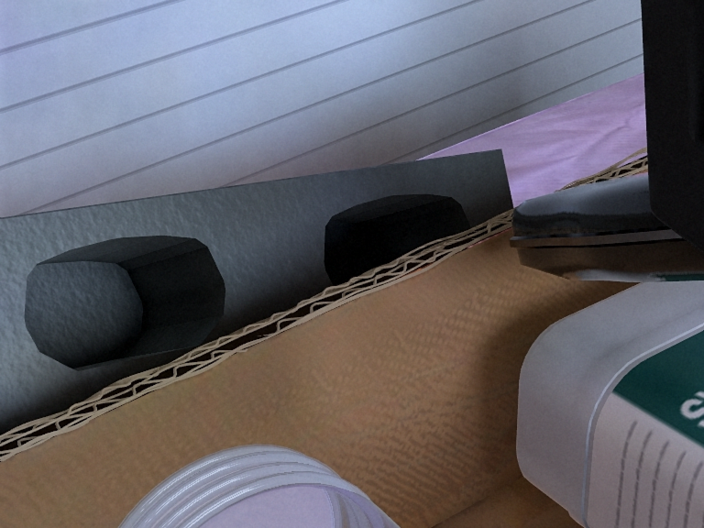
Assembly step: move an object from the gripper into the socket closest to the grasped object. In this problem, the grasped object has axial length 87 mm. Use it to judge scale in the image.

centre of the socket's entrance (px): (402, 247)
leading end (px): (518, 239)
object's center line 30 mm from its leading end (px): (633, 226)
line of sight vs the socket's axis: 37°
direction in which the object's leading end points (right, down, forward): [-0.56, 0.06, 0.83]
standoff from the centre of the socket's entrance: 37 mm
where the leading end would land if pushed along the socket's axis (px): (404, 264)
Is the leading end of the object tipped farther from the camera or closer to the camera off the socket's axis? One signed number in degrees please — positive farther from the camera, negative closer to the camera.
1
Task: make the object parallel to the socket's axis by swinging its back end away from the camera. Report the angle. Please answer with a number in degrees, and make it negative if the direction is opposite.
1
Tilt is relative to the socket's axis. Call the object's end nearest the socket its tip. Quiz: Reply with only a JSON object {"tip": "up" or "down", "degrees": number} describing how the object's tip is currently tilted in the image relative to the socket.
{"tip": "up", "degrees": 4}
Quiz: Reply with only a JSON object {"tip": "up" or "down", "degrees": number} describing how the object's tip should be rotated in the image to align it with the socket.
{"tip": "down", "degrees": 4}
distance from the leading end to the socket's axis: 4 mm
